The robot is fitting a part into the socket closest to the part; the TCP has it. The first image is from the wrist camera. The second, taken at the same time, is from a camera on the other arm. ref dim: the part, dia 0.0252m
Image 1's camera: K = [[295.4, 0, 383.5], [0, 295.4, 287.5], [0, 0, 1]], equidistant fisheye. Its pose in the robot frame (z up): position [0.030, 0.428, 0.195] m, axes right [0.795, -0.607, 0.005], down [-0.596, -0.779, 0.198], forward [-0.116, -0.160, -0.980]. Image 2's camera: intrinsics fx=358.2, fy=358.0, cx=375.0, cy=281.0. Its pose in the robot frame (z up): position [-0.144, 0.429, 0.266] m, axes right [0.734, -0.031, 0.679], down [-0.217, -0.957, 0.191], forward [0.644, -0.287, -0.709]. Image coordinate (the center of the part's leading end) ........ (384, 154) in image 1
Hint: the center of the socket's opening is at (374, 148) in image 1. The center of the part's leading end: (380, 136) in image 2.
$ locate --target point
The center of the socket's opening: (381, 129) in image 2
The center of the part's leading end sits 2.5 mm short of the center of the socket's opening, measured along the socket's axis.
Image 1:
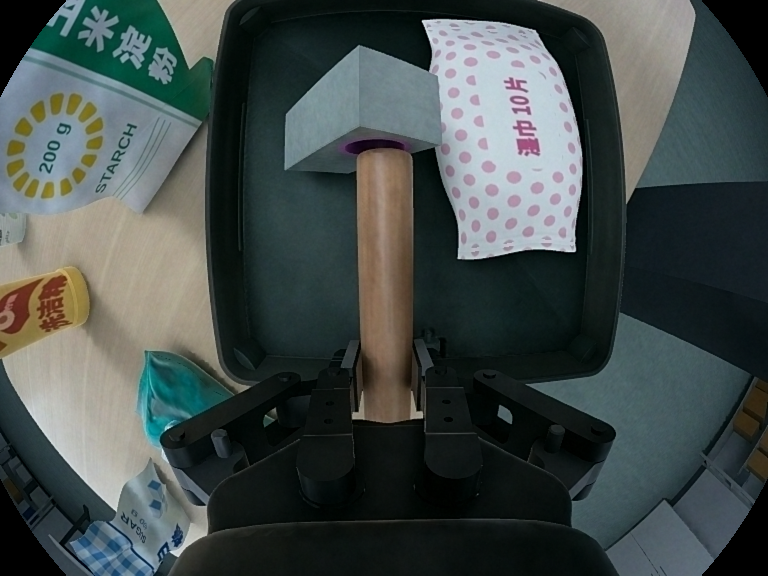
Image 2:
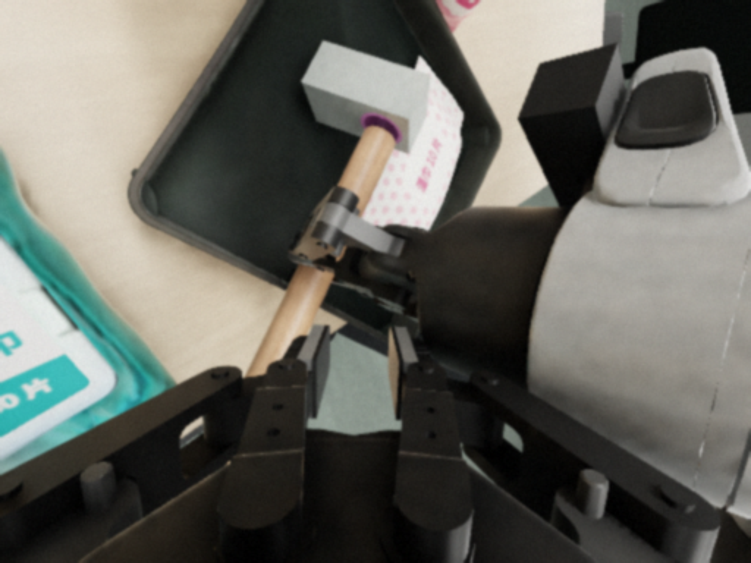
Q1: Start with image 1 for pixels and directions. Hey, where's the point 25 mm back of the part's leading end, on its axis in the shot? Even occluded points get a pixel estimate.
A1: (385, 207)
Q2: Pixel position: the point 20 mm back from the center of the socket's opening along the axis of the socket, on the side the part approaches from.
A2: (375, 190)
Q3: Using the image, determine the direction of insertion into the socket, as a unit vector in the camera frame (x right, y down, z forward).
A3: [-0.02, -0.98, -0.20]
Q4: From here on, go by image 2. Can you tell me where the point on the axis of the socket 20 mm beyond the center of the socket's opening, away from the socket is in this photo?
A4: (370, 152)
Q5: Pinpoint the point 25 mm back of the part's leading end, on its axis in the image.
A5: (367, 165)
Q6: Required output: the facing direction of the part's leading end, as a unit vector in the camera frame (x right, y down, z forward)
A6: [0.40, -0.90, 0.17]
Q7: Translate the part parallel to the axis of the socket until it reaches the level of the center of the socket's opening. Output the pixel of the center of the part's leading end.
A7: (382, 133)
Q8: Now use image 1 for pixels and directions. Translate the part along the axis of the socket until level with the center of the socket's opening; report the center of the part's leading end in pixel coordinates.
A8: (384, 149)
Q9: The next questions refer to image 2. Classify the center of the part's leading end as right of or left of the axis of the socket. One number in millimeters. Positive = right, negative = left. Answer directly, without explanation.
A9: 2
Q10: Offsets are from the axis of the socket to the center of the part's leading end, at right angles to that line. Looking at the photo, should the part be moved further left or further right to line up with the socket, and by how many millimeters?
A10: Further left, 2 mm
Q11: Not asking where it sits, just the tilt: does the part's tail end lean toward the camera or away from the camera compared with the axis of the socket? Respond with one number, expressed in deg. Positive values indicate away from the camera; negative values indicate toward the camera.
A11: -1
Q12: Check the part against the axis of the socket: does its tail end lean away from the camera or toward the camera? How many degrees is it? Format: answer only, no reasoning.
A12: 1° toward
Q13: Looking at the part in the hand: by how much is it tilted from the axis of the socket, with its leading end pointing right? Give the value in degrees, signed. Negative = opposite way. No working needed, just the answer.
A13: 0
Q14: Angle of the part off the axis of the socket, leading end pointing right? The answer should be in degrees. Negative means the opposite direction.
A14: 0
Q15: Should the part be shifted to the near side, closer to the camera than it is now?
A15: Yes
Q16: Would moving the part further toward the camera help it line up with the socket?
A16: Yes
